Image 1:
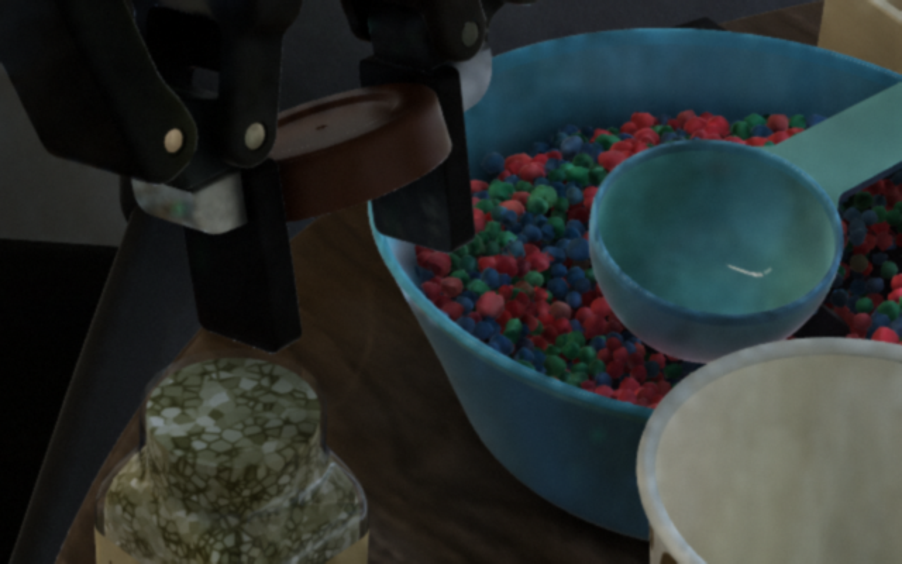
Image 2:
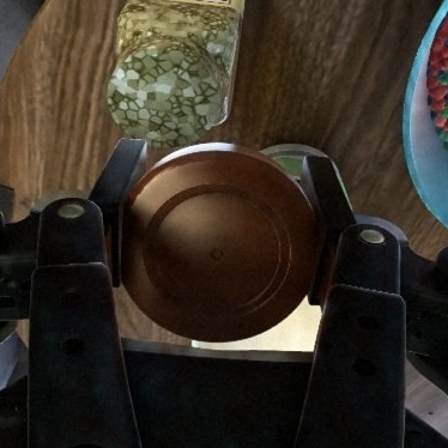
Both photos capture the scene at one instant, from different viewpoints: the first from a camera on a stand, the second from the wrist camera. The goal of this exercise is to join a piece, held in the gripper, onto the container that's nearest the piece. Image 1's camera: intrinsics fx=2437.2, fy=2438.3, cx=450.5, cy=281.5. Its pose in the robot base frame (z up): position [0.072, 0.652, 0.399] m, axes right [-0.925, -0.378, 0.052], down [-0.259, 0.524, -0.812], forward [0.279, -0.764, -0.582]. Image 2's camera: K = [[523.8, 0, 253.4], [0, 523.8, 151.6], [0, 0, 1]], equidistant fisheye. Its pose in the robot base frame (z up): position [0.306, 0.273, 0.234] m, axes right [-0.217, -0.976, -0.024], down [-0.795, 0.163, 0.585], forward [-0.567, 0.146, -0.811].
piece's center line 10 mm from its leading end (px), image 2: (216, 252)
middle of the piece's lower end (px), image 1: (338, 181)
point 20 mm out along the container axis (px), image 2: (148, 142)
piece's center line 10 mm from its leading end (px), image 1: (322, 131)
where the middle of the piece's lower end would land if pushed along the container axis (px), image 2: (229, 129)
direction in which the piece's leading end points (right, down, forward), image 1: [0.28, 0.91, 0.29]
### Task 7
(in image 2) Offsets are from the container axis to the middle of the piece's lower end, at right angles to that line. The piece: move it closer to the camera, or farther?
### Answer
Closer
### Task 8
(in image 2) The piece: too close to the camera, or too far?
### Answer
Too far
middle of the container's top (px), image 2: (160, 104)
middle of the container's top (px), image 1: (233, 405)
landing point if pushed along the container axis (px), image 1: (333, 373)
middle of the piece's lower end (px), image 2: (218, 237)
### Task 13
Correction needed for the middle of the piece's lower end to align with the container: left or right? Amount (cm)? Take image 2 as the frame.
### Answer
2.2 cm left
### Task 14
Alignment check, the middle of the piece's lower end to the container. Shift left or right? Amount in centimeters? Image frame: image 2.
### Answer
2.2 cm left
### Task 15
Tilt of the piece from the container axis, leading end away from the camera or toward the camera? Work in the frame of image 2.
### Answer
away
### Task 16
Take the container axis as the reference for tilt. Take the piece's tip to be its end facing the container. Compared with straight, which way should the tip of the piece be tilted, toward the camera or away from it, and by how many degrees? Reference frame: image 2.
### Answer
Toward the camera, 26.4°
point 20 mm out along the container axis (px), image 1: (233, 322)
